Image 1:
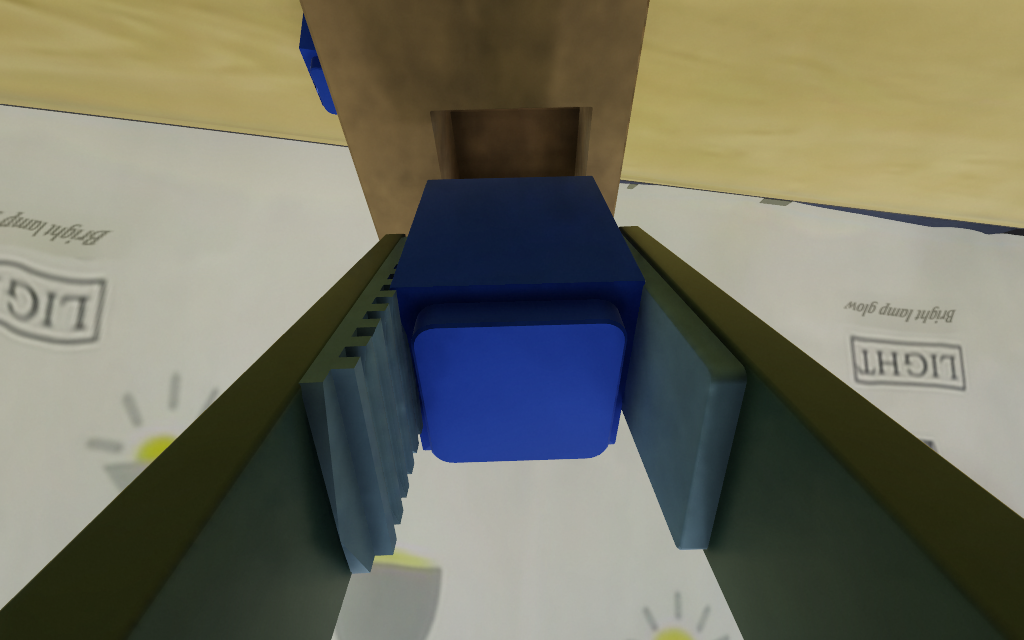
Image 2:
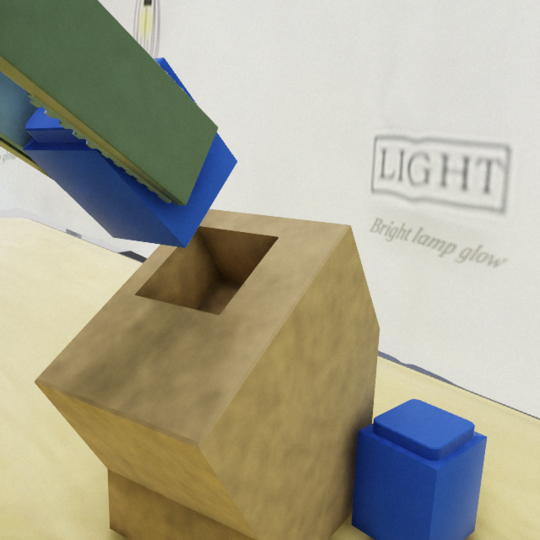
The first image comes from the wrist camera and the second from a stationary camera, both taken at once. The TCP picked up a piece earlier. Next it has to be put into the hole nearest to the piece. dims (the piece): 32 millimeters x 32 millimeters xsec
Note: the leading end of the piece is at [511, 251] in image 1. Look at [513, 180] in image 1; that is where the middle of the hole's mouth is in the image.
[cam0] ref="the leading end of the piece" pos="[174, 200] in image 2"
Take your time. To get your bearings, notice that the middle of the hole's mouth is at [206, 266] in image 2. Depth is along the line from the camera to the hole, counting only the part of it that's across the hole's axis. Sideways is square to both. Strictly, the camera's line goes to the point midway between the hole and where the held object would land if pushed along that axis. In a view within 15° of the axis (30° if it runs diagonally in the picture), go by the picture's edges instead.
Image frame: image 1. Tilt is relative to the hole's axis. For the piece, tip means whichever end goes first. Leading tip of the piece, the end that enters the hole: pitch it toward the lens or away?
Toward the lens

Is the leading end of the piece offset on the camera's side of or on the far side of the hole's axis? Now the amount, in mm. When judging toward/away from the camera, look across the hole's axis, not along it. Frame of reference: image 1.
0 mm

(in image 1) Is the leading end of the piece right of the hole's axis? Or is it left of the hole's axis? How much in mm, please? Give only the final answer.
0 mm

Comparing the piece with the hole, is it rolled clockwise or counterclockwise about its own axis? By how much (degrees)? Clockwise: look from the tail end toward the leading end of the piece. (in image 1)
1.2° clockwise
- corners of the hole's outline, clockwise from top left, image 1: [429, 110], [592, 106], [579, 236], [451, 237]
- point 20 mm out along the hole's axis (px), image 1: [511, 231]
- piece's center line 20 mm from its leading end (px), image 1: [514, 304]
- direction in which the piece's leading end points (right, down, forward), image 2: [0.45, 0.57, 0.69]
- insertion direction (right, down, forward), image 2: [0.30, 0.73, 0.61]
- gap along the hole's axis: 27 mm
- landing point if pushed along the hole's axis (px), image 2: [206, 265]
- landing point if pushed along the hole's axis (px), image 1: [514, 180]
